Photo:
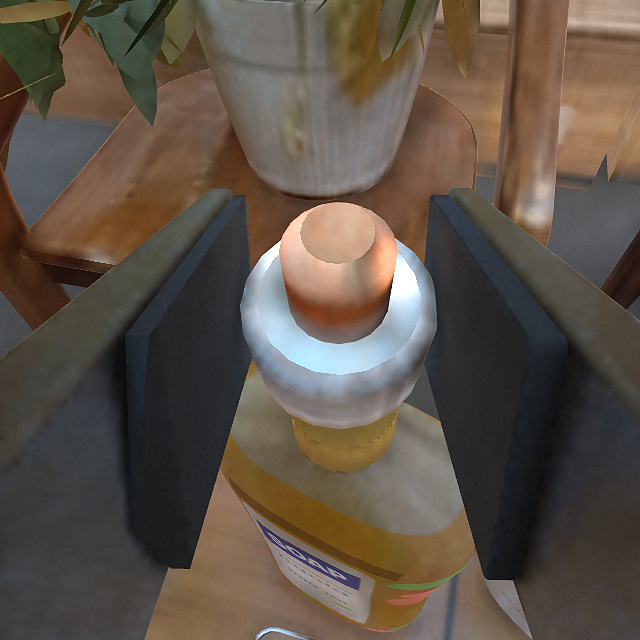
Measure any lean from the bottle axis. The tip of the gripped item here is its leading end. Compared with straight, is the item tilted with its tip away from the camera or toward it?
It's tilted with its tip away from the camera.
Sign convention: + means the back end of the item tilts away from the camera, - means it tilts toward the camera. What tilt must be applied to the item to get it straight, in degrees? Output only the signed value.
+9
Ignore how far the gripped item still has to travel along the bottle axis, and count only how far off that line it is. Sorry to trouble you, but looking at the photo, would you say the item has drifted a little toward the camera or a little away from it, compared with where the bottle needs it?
toward
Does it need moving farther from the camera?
Yes.
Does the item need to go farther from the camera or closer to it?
Farther from the camera, by 1.7 mm.
